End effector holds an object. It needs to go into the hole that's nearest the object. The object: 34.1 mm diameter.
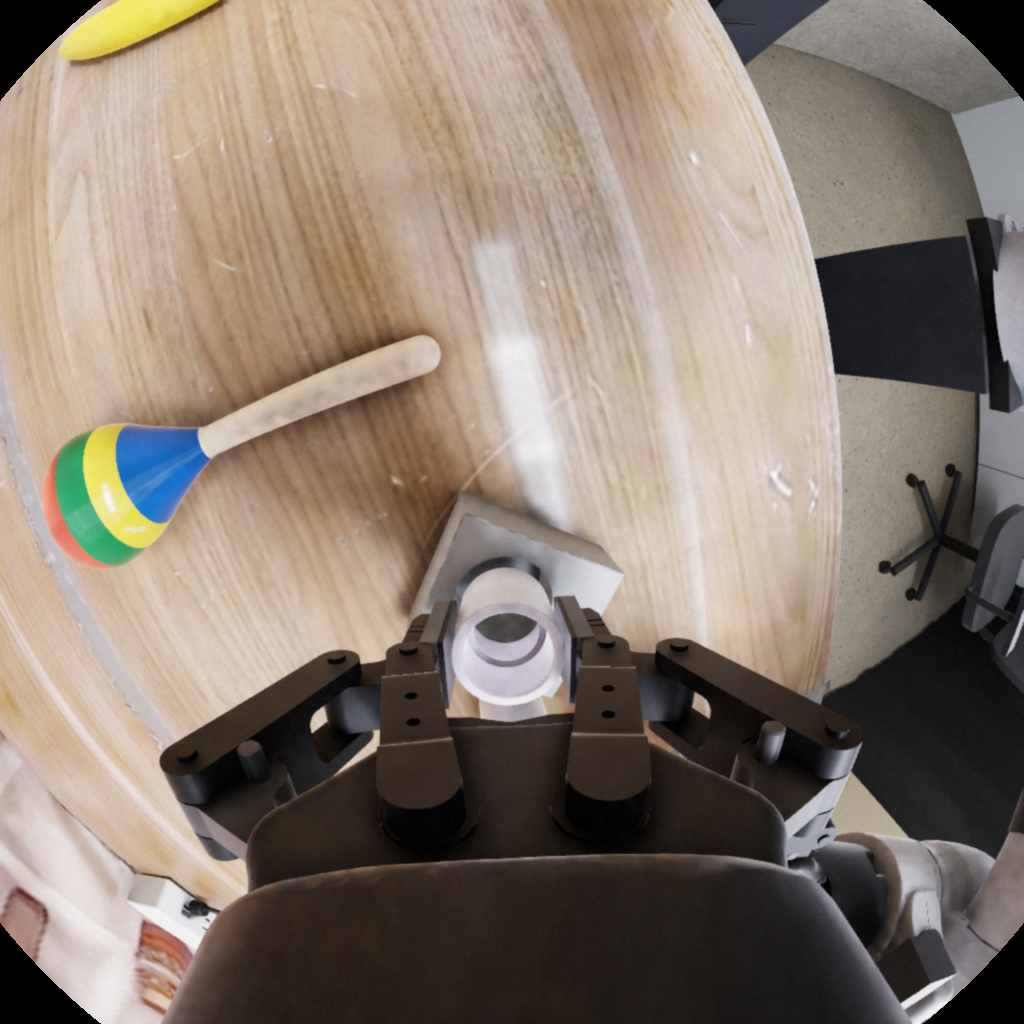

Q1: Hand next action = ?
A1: Swing the object's tail end 3 deg right and 12 deg away from the camera, pivoting on its leading end. Then guide it straight in.
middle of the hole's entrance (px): (503, 602)
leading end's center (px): (505, 609)
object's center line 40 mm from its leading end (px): (507, 652)
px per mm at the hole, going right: 2.5
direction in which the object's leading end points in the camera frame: [-0.04, -0.11, 0.99]
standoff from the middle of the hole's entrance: 6 mm
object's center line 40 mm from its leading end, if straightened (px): (521, 672)
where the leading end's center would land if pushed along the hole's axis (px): (503, 602)
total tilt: 12 deg
